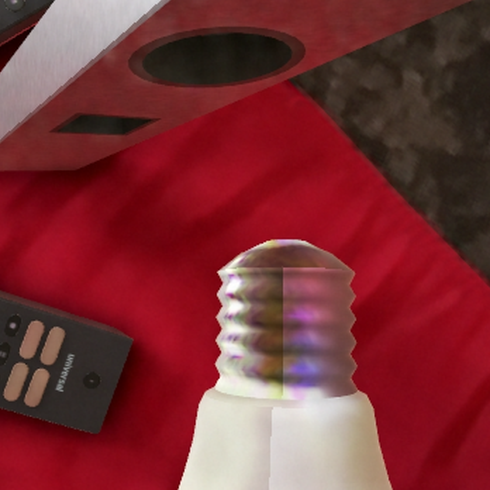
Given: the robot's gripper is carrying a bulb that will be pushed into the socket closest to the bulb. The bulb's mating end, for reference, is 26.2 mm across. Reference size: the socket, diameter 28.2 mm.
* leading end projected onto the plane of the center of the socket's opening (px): (268, 59)
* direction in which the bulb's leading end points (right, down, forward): [0.01, -0.99, 0.16]
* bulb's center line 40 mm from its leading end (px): (285, 460)
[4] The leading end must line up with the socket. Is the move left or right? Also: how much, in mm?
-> left, 9.6 mm
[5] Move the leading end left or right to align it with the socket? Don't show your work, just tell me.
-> left
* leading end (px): (286, 242)
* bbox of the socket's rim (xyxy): [142, 32, 291, 84]
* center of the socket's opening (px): (218, 62)
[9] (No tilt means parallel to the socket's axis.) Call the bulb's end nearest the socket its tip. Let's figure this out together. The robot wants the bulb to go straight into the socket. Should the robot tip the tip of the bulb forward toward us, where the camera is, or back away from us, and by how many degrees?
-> Forward toward us, 11 degrees.
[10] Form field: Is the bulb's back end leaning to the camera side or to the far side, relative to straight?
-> The back end leans 11° to the camera side.
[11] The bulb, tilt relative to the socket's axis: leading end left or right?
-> right
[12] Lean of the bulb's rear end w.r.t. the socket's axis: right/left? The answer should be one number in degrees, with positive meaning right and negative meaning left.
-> -6
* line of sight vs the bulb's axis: 82 degrees
